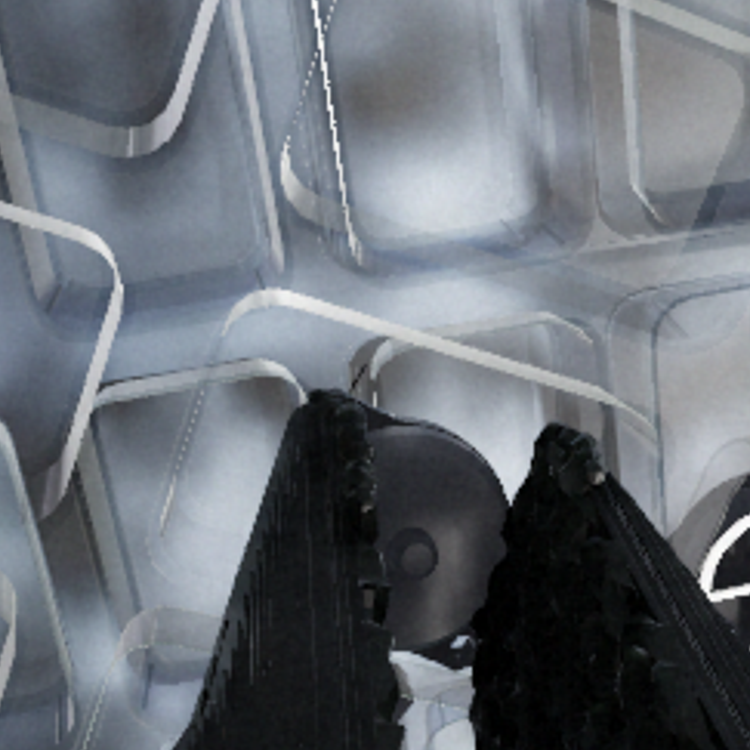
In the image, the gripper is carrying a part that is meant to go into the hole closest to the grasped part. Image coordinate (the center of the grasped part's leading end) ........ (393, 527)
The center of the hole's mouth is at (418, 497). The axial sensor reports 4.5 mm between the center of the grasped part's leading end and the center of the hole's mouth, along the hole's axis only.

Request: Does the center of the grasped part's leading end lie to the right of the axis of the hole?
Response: no
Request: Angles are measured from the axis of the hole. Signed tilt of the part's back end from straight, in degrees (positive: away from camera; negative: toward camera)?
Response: -9°
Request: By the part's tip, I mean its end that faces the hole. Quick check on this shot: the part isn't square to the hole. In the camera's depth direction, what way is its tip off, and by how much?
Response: Away from the camera, 9°
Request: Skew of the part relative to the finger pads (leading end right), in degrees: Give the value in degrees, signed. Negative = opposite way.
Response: -1
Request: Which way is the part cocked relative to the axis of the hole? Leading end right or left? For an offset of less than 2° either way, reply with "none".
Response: left
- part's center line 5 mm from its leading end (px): (406, 544)
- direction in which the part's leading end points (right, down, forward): [-0.23, -0.16, 0.96]
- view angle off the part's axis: 20°
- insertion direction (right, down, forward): [-0.17, -0.33, 0.93]
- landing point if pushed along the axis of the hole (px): (386, 504)
